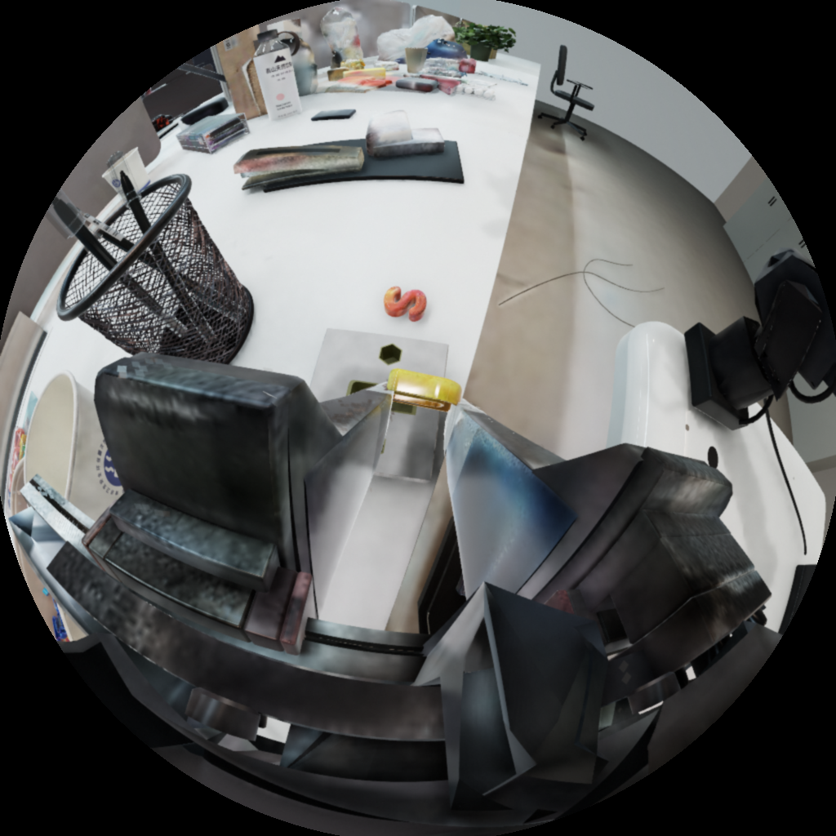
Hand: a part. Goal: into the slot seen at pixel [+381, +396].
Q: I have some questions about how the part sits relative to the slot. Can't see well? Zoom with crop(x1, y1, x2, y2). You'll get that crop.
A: crop(310, 270, 530, 490)
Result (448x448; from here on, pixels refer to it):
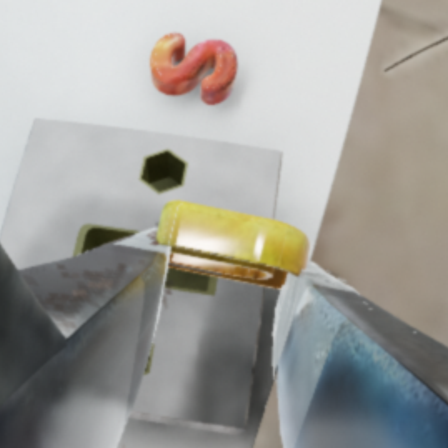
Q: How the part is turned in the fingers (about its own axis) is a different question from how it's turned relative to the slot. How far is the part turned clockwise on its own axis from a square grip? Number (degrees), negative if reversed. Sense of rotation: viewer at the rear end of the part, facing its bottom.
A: 0
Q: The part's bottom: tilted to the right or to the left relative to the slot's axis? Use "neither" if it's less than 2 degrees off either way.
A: Left
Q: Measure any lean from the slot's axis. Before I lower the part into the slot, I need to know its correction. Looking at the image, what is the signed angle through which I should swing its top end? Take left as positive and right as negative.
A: 3°
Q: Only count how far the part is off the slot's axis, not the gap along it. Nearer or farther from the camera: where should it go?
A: farther
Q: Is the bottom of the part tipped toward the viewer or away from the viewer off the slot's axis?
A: Away
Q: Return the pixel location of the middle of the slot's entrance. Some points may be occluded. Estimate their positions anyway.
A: [145, 258]
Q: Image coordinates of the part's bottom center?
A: [224, 258]
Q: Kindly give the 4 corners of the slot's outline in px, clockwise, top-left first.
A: [87, 226], [214, 245], [207, 292], [77, 271]
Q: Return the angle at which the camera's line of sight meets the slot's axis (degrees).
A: 19
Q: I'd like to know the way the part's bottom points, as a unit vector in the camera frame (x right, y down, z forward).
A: [-0.11, 0.11, 0.99]
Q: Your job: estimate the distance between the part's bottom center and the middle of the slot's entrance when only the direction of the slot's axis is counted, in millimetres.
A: 16.2
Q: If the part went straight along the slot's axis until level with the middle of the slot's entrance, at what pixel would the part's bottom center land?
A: [220, 284]
